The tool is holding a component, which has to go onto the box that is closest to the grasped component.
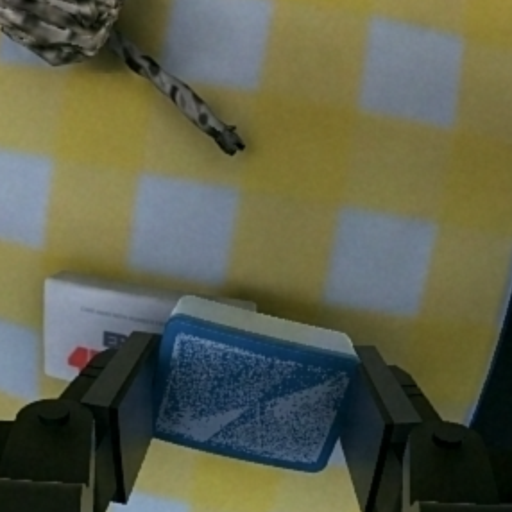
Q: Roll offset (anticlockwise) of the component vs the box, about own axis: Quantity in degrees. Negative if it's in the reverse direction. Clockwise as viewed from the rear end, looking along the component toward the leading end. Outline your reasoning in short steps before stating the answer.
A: Across its leading end, its midline runs from [170, 346] to [330, 384]
Matched to the box, that would run from [168, 355] to [333, 375]
So it's rolled about 7° clockwise
Answer: -7
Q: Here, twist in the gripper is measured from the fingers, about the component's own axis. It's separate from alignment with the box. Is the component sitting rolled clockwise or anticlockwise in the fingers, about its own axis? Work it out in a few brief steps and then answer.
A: Across its leading end, its midline runs from [170, 346] to [330, 384]
Square in the fingers, that would run from [168, 360] to [334, 370]
So it's rolled about 11° clockwise
Answer: Clockwise
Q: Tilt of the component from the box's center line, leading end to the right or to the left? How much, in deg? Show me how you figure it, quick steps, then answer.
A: Leading end at [251, 367]
10 mm back along its center line: [251, 386]
If it were straight, that would be at [250, 385]
The difference has a component of 0.2 px to the right
At about 4.32 px/mm, that's 0.2 / 4.32 = 0.0 mm
Its rear end leans asin(0.0 / 10) = 0° that way
Answer: 0 degrees
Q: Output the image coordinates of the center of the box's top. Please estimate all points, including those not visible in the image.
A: [140, 350]
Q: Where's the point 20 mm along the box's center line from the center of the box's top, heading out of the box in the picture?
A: [118, 383]
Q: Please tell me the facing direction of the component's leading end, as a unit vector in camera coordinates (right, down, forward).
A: [0.00, -0.07, 1.00]
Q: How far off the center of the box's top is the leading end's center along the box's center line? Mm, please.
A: 6.1 mm
